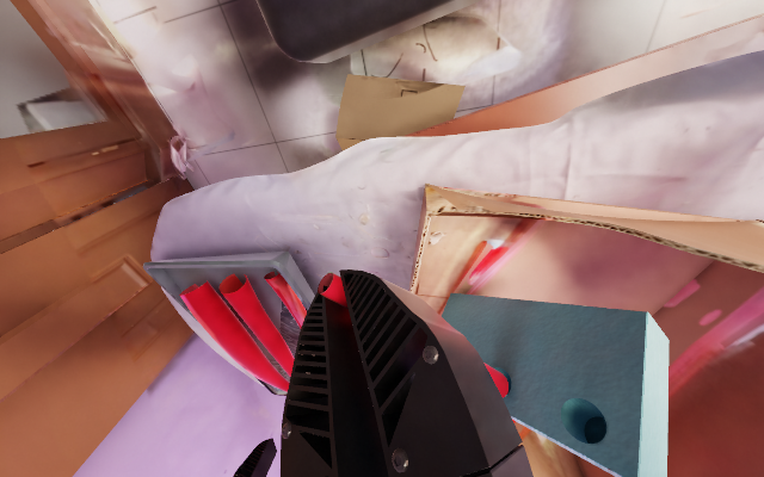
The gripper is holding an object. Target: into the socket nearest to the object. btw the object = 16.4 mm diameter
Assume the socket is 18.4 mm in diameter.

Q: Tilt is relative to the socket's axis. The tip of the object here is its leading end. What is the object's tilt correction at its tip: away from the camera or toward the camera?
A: The tip needs 7.8° toward the camera.

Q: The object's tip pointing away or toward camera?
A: away

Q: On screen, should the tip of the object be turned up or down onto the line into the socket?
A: down

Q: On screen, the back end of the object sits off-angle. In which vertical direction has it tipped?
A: Down

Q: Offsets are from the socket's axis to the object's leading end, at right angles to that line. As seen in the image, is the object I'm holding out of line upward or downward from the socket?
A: downward

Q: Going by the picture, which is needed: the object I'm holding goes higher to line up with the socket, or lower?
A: higher

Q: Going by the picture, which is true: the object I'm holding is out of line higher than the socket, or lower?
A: lower

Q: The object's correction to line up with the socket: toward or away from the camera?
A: Away
